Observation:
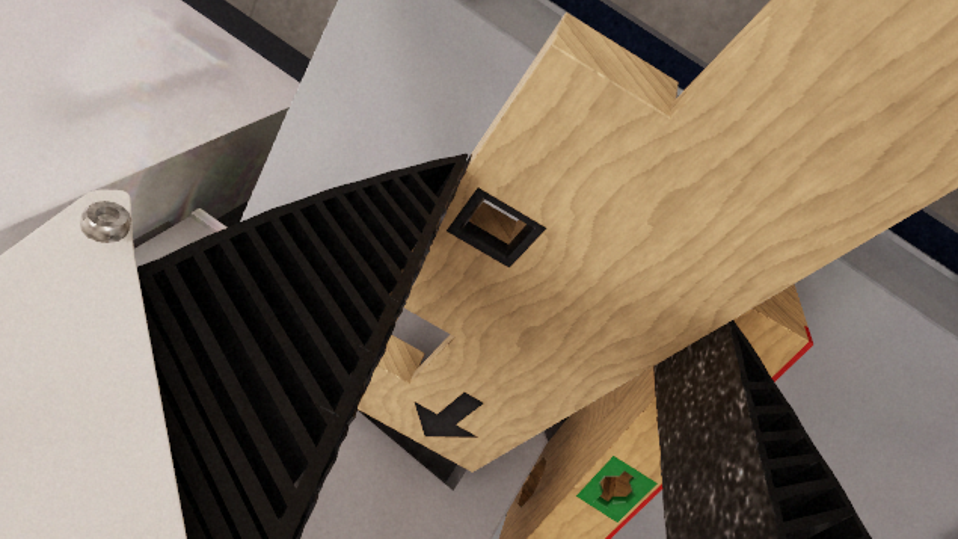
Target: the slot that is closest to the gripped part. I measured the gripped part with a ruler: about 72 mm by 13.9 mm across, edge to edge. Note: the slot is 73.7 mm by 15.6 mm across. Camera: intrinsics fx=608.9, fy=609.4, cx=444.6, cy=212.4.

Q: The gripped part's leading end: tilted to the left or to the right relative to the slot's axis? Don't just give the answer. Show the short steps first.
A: Leading end at (402, 415)
50 mm back along its center line: (450, 370)
If it were straight, that would be at (435, 402)
The difference has a component of 16.7 px to the right
At about 2.78 px/mm, that's 16.7 / 2.78 = 6.0 mm
Its back end leans asin(6.0 / 50) = 7° that way, so its leading end points to the left
=> Left
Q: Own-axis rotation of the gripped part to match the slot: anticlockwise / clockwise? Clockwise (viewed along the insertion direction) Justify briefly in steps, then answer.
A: Across its leading end, its midline runs from (326, 373) to (477, 457)
Matched to the slot, that would run from (335, 360) to (471, 471)
So it's rolled about 11° anticlockwise
=> Clockwise
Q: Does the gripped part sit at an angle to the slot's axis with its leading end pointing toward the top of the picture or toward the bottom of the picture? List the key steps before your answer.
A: Leading end at (402, 415)
50 mm back along its center line: (450, 370)
If it were straight, that would be at (435, 402)
The difference has a component of 33.6 px toward the top of the picture
At about 2.99 px/mm, that's 33.6 / 2.99 = 11.2 mm
Its back end leans asin(11.2 / 50) = 13° that way, so its leading end points toward the bottom of the picture
=> Down
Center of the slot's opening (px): (397, 418)
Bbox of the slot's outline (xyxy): [318, 349, 473, 491]
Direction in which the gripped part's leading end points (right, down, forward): [-0.39, 0.56, 0.73]
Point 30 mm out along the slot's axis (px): (414, 412)
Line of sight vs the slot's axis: 13 degrees
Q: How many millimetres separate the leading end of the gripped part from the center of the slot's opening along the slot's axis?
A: Unclear when looking along the axis: probably 0 to 21 mm. A look from the side would help.
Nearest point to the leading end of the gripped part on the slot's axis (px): (403, 416)
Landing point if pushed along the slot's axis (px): (396, 417)
